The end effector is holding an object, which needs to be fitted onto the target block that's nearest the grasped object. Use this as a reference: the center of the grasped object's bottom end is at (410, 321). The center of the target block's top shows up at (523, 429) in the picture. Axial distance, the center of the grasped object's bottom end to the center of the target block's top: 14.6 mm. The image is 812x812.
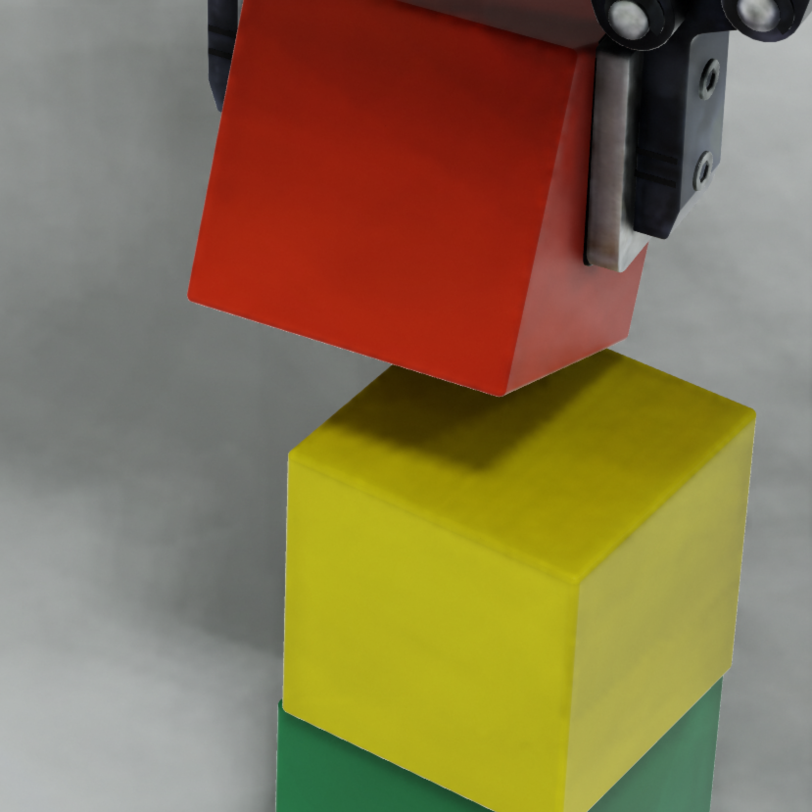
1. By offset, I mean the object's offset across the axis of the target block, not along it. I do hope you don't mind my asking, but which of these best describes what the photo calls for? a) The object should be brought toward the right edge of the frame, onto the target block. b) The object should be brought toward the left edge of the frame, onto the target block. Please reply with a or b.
a
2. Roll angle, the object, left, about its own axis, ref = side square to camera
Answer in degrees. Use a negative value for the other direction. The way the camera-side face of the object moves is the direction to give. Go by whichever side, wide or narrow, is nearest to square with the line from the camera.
21
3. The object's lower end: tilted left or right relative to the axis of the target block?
left
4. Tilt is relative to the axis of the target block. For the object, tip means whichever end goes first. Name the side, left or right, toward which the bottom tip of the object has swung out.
left
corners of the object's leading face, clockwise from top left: (182, 301), (326, 250), (628, 341), (501, 400)
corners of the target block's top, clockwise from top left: (283, 451), (475, 289), (761, 408), (576, 581)
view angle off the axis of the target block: 53°
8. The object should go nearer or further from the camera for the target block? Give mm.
Nearer, 5 mm.
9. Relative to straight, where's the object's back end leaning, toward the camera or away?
It's leaning away from the camera.
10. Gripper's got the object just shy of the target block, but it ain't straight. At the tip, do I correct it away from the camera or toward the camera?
Away
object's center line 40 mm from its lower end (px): (465, 51)
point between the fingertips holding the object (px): (457, 201)
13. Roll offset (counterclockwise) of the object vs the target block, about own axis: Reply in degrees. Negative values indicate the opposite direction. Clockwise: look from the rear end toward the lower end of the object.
8
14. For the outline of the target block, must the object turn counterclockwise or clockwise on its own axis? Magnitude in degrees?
clockwise, 8°
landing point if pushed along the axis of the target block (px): (406, 403)
